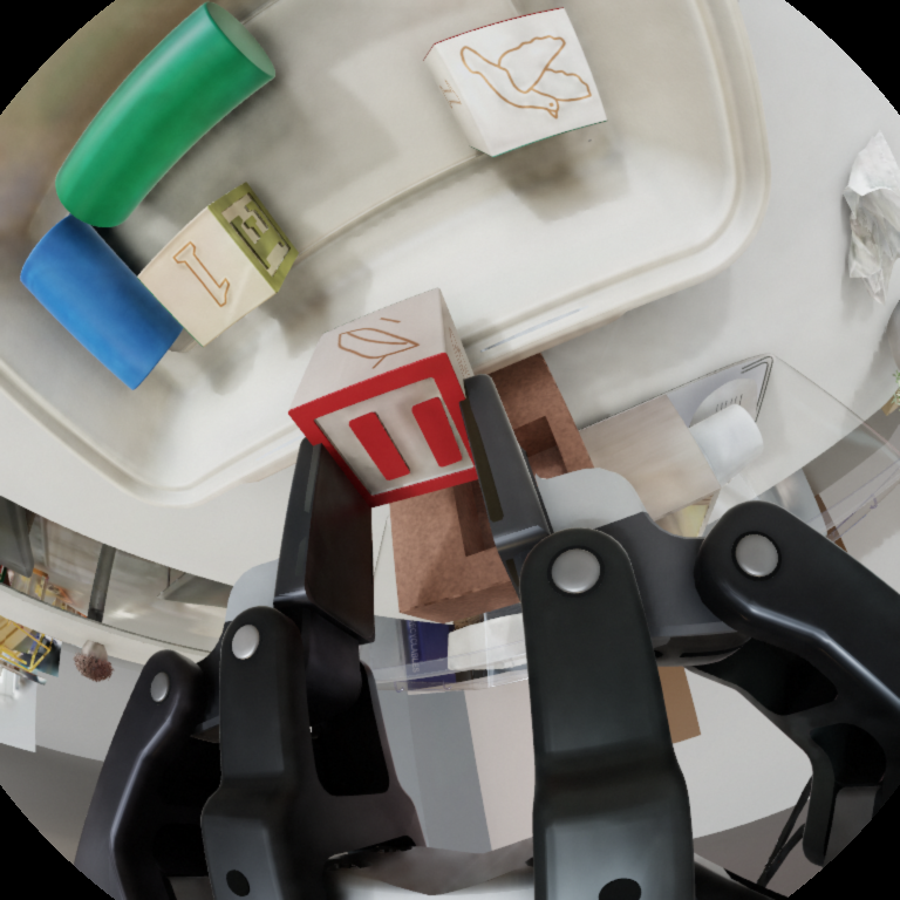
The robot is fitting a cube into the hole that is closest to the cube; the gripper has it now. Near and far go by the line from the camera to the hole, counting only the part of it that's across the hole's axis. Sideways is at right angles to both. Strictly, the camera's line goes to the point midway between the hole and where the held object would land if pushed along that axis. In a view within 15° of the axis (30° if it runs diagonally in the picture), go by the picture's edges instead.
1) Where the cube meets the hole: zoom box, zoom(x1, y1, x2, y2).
zoom(200, 240, 680, 720)
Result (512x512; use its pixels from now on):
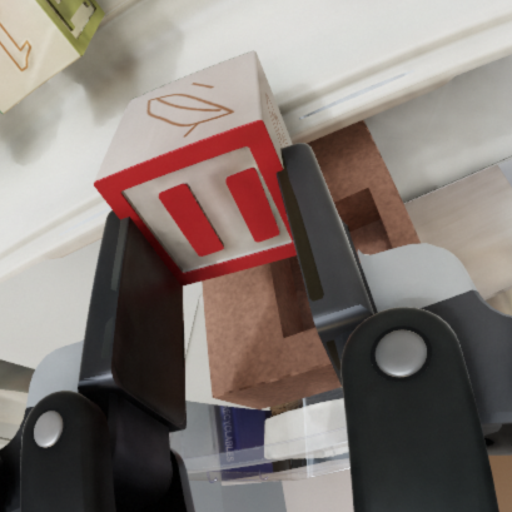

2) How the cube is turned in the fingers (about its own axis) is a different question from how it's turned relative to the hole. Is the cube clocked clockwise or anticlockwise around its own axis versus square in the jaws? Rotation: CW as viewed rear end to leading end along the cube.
clockwise

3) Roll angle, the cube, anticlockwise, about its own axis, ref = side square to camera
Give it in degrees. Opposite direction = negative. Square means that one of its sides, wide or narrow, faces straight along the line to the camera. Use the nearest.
-18.5

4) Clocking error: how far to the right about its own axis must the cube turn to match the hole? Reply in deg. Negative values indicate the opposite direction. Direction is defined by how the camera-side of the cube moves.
1.4

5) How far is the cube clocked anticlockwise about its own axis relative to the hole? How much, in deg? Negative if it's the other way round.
-1.4

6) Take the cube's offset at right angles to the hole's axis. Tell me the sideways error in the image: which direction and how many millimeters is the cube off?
Left, 8.7 mm

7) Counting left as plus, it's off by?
8.7 mm

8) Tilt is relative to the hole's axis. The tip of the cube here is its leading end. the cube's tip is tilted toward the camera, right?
yes

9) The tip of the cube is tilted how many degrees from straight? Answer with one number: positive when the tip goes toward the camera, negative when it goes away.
+4.9°

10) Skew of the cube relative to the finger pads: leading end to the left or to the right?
right

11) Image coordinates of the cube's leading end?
[241, 218]

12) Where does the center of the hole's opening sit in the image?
[328, 259]

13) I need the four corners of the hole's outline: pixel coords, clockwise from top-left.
[264, 233], [368, 187], [408, 291], [283, 338]

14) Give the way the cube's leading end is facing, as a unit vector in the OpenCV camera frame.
[0.33, 0.67, 0.67]

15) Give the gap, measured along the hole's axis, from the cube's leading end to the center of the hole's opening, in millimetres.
31.5 mm

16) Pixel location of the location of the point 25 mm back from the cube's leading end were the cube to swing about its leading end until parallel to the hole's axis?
[171, 150]

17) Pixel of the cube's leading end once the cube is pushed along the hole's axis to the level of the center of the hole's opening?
[299, 274]
